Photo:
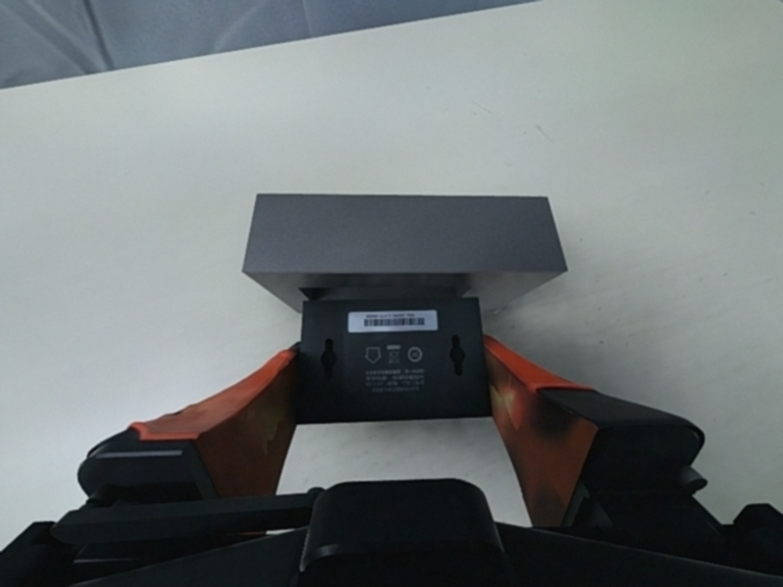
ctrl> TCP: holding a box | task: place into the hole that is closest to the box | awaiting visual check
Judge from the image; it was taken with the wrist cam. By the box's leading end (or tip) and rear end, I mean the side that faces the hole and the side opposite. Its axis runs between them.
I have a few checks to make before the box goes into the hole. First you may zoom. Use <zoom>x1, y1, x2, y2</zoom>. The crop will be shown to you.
<zoom>170, 150, 530, 510</zoom>
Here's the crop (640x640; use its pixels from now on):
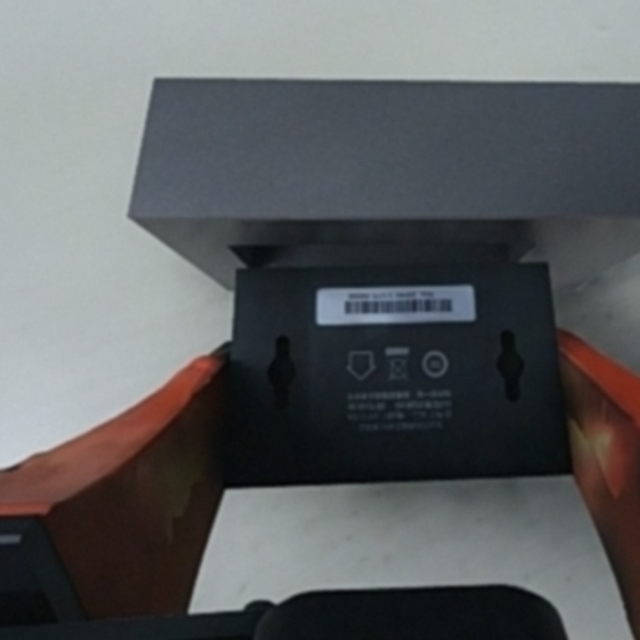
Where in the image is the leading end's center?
(392, 273)
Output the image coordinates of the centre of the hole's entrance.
(383, 258)
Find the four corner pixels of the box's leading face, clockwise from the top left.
(236, 268), (548, 261), (520, 278), (259, 284)
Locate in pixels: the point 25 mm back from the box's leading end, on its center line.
(395, 363)
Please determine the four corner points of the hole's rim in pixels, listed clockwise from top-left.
(226, 245), (536, 243), (510, 268), (251, 271)
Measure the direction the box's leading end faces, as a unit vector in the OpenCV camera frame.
[-0.03, -0.97, 0.25]
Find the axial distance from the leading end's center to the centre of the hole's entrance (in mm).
4.9 mm
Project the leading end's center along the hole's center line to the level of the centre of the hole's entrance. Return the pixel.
(392, 257)
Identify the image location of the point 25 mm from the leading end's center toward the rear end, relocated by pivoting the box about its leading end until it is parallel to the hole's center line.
(394, 363)
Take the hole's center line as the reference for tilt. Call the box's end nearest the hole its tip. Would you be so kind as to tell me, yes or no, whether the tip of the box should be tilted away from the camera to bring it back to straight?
Yes
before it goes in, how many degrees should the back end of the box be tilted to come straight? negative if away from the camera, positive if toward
+4°
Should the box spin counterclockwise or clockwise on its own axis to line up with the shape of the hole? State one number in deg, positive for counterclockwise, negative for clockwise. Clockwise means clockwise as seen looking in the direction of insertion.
0
